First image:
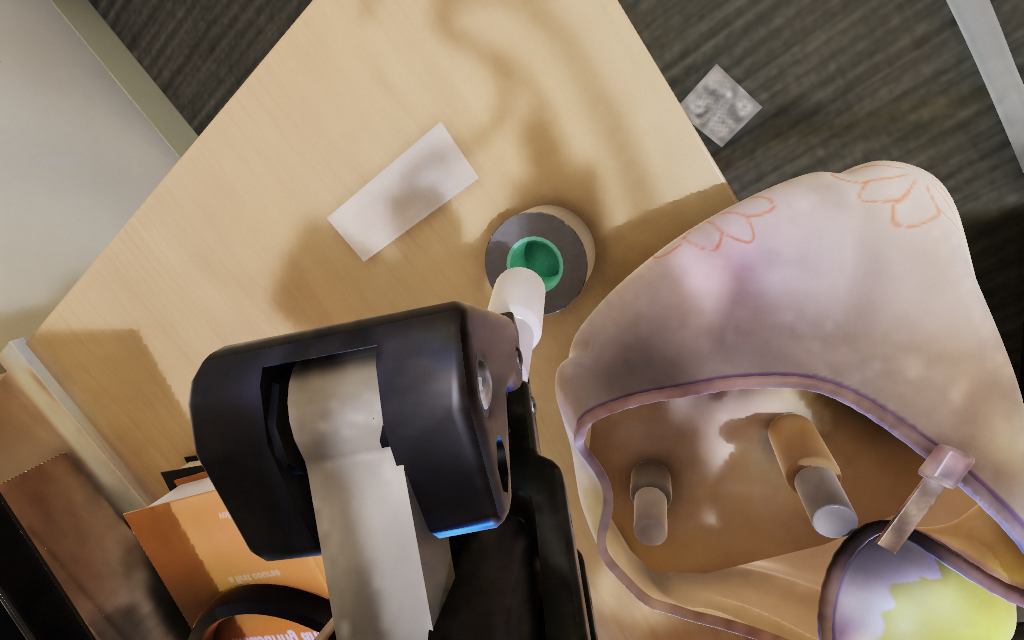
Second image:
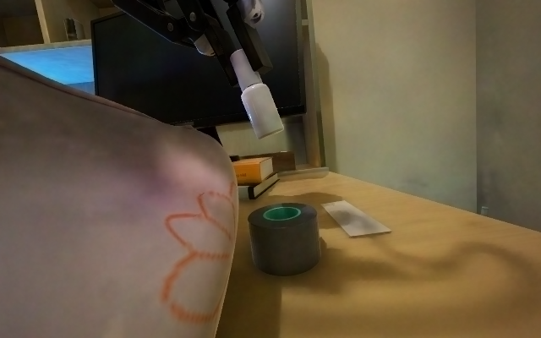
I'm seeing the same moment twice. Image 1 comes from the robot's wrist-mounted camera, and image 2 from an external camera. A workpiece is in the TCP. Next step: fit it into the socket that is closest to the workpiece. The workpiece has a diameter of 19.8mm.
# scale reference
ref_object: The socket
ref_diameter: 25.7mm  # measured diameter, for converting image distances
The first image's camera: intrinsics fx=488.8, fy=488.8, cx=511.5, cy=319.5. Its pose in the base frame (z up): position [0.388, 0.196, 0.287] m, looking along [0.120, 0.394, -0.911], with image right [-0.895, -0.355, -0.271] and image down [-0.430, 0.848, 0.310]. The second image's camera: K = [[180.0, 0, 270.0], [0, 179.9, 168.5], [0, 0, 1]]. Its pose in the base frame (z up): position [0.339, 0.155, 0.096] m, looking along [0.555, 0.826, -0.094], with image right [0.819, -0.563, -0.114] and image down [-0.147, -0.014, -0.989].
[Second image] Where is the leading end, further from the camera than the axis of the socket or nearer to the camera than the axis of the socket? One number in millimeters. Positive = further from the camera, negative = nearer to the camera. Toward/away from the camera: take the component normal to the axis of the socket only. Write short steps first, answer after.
The second image: leading end at (271, 135), socket at (281, 213)
The first image: leading end at (520, 289), socket at (534, 265)
Let g be the gap along the axis, d the offset away from the second image's camera, and s the offset to the right in the second image
s ≈ -1.2 mm
In the second image it looks 53.7 mm out along the axis: 0.94 g + 0.33 d = 53.7
In the first image it looks 10.3 mm out along the axis: 0.31 g + 0.93 d - 0.19 s = 10.3
Solving: g = 60.4 mm, d = -9.3 mm
Answer: -9.3
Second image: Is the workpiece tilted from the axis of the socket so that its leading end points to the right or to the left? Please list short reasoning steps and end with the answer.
Leading end at (271, 135)
50 mm back along its center line: (243, 65)
If it were straight, that would be at (263, 60)
The difference has a component of 19.8 px to the left
At about 1.48 px/mm, that's 19.8 / 1.48 = 13.4 mm
Its rear end leans asin(13.4 / 50) = 16° that way, so its leading end points to the right
Answer: Right
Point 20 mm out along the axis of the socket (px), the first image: (524, 274)
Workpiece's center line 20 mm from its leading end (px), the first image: (515, 315)
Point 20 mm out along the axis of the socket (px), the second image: (279, 188)
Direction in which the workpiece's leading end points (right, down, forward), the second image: [0.38, 0.92, 0.11]
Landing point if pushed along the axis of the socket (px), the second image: (280, 217)
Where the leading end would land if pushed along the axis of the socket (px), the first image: (550, 259)
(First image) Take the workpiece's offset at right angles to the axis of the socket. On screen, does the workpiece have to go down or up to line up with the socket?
Down
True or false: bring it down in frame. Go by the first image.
True
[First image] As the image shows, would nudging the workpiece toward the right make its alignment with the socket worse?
Yes
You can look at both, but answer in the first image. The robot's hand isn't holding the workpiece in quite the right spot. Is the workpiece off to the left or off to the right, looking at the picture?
It's off to the right.
